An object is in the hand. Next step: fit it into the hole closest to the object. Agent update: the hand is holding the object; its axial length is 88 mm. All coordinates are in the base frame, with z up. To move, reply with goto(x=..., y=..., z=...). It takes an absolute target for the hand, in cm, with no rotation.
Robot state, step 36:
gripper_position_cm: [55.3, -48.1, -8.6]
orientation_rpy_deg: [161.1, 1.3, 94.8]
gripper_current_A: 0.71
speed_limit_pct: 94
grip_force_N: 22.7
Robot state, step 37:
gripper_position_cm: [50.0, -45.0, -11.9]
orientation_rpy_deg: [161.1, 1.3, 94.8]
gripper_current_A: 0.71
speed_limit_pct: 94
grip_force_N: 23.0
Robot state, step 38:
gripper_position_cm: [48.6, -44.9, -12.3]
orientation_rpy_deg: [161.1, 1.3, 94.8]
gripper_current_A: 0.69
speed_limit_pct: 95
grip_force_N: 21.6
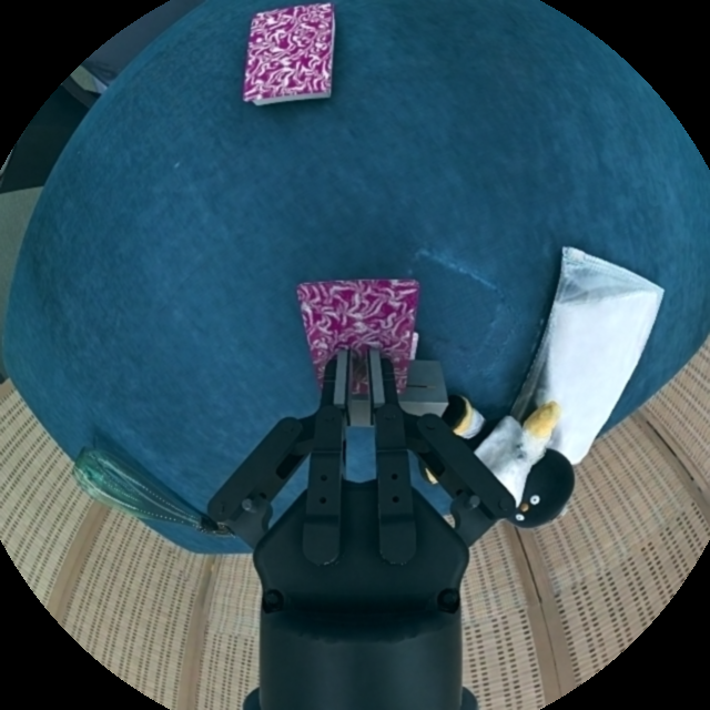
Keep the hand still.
goto(x=48.6, y=-44.9, z=-12.3)
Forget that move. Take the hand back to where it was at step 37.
goto(x=50.0, y=-45.0, z=-11.9)
